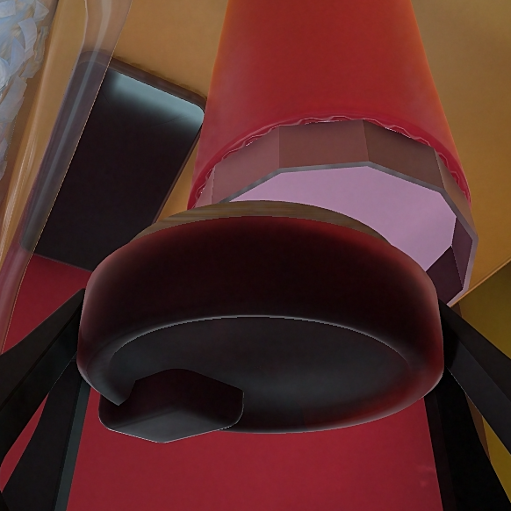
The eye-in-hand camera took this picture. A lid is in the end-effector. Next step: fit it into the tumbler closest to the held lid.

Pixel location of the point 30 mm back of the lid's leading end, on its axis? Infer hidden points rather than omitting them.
[256, 399]

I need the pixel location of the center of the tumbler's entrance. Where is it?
[328, 273]

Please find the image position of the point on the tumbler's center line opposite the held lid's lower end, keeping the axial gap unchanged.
[330, 301]

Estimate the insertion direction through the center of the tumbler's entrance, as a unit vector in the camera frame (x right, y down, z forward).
[0.04, -0.75, 0.67]

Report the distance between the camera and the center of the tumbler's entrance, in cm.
17.0 cm

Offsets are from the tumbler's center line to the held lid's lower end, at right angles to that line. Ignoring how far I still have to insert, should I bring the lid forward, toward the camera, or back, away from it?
I should bring it back.

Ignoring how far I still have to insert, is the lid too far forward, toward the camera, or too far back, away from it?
It's too far forward.

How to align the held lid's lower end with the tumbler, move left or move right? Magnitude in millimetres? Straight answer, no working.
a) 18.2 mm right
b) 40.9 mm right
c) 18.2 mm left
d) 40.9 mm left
a

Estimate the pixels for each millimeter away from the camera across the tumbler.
2.4

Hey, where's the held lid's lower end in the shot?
[259, 284]

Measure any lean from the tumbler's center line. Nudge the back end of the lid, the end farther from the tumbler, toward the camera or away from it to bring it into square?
Toward the camera

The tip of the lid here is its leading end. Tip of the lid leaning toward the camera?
Yes

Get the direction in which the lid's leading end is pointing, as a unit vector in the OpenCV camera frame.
[0.04, -0.86, 0.51]

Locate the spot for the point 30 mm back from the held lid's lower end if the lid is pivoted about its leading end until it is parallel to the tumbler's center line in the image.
[257, 388]

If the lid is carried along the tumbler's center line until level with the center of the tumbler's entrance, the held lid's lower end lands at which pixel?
[259, 256]

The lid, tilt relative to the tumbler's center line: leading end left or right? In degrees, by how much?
right, 0.9°

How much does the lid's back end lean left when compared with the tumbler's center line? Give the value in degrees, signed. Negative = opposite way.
+0.9
